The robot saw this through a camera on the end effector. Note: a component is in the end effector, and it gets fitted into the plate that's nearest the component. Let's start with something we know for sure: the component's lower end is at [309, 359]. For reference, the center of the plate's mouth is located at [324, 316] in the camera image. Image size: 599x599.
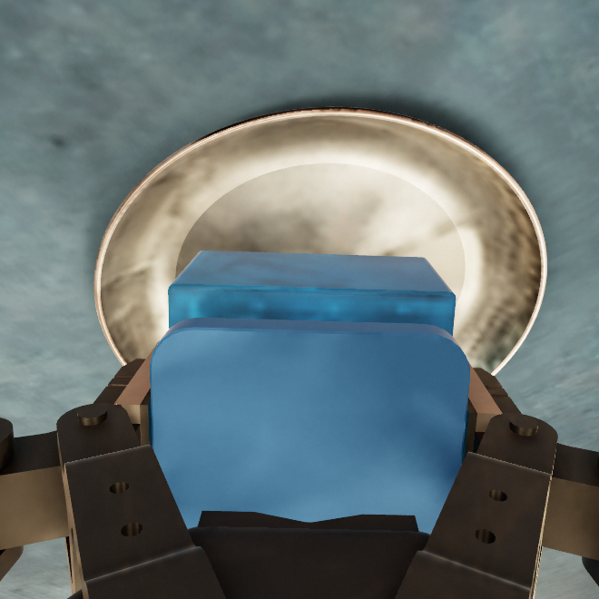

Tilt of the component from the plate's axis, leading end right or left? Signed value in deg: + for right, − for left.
+1

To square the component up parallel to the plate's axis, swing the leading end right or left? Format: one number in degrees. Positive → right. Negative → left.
-1

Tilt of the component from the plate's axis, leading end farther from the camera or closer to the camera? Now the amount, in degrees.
farther, 26 degrees

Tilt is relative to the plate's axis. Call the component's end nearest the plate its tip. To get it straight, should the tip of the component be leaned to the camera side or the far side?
Lean it 26° to the camera side.

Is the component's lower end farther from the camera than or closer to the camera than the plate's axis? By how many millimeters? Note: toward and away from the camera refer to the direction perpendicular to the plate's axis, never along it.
closer, 1.0 mm

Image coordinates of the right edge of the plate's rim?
[538, 299]

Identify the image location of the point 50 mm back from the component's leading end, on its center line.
[307, 459]

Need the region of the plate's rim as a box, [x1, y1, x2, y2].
[101, 118, 541, 439]

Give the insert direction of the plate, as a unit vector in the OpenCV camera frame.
[-0.06, -0.63, 0.78]

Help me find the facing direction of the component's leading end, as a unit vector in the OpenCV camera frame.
[-0.01, -0.23, 0.97]

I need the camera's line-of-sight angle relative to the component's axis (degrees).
23 degrees

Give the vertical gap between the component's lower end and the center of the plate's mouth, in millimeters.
17.8 mm

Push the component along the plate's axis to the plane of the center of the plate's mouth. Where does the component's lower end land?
[307, 315]
